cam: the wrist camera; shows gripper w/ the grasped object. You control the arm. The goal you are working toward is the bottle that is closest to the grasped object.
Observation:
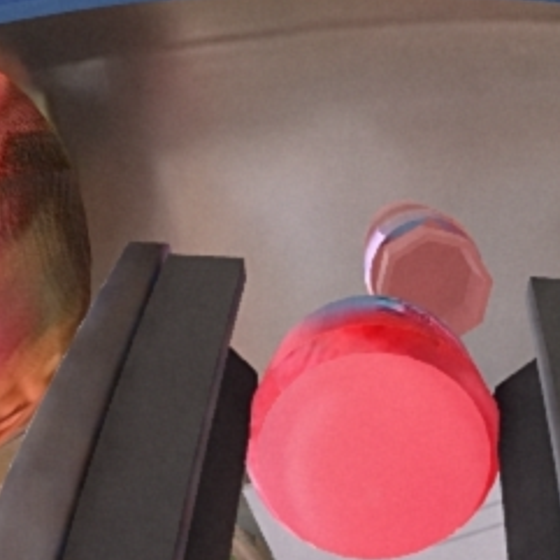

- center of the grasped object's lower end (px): (371, 399)
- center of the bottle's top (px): (436, 290)
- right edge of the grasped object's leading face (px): (478, 398)
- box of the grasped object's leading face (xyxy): [264, 293, 478, 493]
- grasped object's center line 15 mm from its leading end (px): (373, 447)
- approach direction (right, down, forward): [-0.03, -0.23, 0.97]
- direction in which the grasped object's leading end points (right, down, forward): [-0.02, -0.24, 0.97]
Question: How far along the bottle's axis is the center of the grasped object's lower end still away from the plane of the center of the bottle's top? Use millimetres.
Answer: Unclear when looking along the axis: probably 34 to 48 mm. A side view would settle it.
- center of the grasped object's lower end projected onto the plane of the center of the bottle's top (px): (368, 321)
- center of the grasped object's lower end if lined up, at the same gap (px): (475, 353)
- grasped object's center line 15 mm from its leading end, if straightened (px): (374, 446)
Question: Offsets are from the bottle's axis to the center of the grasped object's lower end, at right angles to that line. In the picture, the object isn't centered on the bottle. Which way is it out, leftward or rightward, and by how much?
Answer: Leftward, 13.8 mm
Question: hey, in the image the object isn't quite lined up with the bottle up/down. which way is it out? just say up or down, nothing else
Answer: down
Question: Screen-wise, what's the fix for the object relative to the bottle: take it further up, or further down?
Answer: Take it further up on the screen.
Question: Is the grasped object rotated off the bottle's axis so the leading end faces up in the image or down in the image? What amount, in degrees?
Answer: 0°
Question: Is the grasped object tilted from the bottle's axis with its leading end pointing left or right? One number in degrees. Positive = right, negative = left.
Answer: 0
